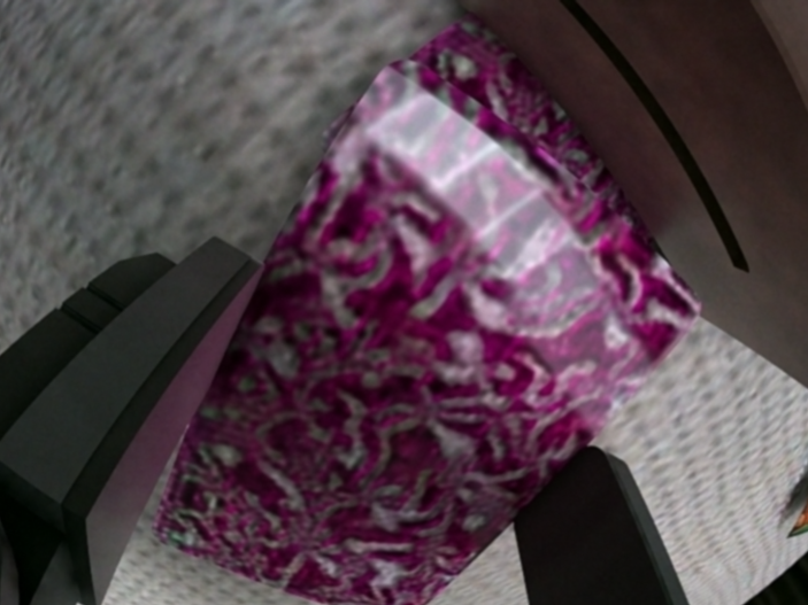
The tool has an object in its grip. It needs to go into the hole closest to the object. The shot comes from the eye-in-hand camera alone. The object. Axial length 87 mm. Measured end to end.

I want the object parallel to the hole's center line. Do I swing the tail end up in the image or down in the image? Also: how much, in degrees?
12° up
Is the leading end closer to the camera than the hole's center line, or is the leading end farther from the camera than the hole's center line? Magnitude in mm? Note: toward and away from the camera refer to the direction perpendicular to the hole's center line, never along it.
3.6 mm farther
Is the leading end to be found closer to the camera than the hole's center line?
no
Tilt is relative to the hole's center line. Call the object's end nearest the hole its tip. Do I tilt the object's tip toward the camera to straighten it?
No.
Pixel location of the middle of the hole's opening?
(651, 102)
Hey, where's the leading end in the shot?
(588, 188)
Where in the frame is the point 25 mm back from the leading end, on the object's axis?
(476, 346)
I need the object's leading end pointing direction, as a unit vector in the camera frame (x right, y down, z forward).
[0.55, -0.80, -0.24]
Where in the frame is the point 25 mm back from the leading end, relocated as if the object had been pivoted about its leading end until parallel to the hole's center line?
(445, 321)
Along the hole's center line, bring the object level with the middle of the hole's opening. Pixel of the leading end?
(655, 125)
